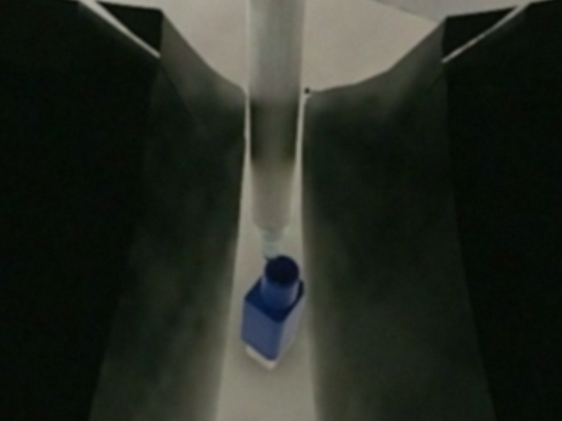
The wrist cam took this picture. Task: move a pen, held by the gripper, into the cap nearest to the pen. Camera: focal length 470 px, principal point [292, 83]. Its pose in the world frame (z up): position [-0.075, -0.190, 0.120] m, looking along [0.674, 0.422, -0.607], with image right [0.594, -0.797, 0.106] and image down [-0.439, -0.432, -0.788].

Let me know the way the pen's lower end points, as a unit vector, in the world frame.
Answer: [-0.01, -0.09, -1.00]
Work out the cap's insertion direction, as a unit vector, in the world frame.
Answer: [0.00, 0.00, -1.00]
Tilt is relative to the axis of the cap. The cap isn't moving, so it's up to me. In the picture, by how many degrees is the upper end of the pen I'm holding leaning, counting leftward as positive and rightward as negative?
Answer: 4°
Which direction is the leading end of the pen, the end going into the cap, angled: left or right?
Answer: right
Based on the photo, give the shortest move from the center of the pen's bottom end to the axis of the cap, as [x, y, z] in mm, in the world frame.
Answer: [2.1, -2.4, 0.0]
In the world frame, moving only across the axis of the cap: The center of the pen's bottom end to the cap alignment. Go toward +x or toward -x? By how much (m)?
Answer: +x, 0.0021 m
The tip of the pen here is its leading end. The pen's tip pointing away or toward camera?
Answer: toward
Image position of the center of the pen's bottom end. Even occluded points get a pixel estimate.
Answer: [270, 258]
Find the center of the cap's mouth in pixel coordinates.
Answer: [281, 270]
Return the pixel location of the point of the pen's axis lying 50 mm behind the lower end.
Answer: [274, 84]
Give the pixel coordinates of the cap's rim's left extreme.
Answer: [266, 268]
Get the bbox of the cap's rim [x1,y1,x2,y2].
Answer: [266, 256, 297, 284]
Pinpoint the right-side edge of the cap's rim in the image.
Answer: [297, 272]
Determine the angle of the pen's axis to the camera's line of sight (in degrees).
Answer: 36°
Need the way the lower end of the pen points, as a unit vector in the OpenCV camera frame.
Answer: [-0.04, 0.83, 0.56]
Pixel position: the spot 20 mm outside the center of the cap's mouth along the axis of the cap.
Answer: [290, 220]
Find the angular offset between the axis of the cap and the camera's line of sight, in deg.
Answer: 31°
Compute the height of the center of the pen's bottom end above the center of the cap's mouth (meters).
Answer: 0.0052 m
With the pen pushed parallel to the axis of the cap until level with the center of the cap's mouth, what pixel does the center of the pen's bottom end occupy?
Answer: [268, 270]
